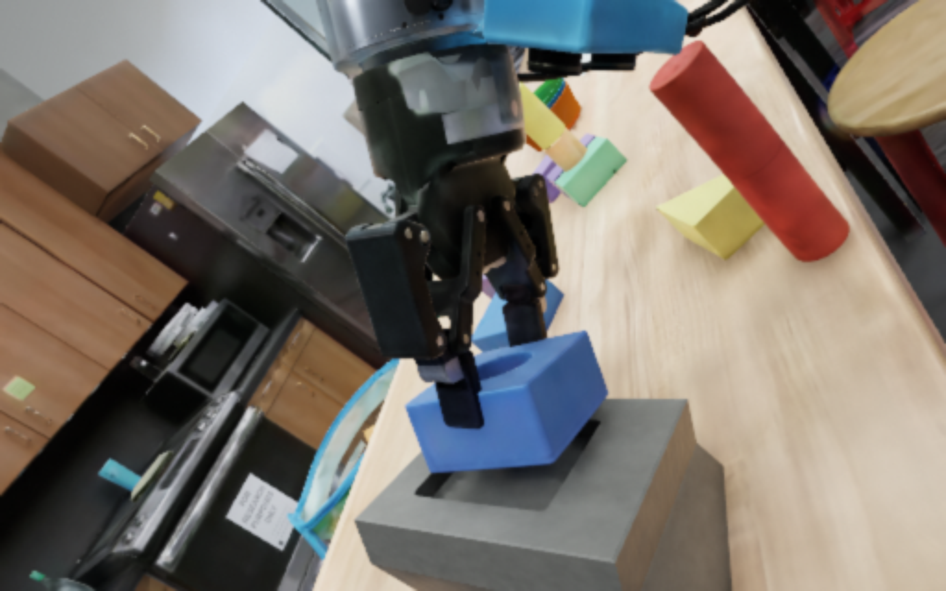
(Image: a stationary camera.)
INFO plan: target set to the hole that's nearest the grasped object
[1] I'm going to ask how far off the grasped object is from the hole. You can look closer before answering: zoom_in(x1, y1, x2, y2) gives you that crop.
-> zoom_in(290, 161, 720, 591)
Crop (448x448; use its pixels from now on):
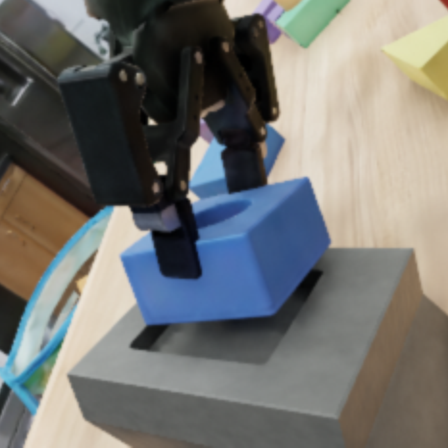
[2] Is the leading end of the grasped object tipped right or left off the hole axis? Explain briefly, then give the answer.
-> Leading end at [240, 283]
30 mm back along its center line: [220, 229]
If it were straight, that would be at [225, 230]
The difference has a component of 4.5 px left
At about 2.01 px/mm, that's 4.5 / 2.01 = 2.2 mm
Its rear end leans asin(2.2 / 30) = 4° that way, so its leading end points right
=> Right
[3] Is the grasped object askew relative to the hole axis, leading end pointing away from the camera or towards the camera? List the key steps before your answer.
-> If it were straight, the grasped object would be seen about 61° from end-on
It's seen about 70° from end-on
Its rear end leans 70 - 61 = 9° away from the camera, so its leading end points towards the camera
=> Towards
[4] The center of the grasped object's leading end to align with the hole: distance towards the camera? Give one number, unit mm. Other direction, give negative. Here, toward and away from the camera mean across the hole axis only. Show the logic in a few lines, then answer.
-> Leading end at [240, 283], hole at [228, 308]
Gap along the axis ≈ 10.1 mm
Pushed straight in, it lands at [245, 300]
Its miss has a component of 2.4 px away from the camera
Scale that way ≈ 1.02 px/mm
Offset = 2.4 / 1.02 = 2.4 mm
=> 2.4
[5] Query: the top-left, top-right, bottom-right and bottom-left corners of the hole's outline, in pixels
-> [201, 266], [325, 270], [265, 366], [125, 348]
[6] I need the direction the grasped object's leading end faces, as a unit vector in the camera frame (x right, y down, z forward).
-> [0.35, 0.93, 0.12]
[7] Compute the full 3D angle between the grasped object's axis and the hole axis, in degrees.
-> 10
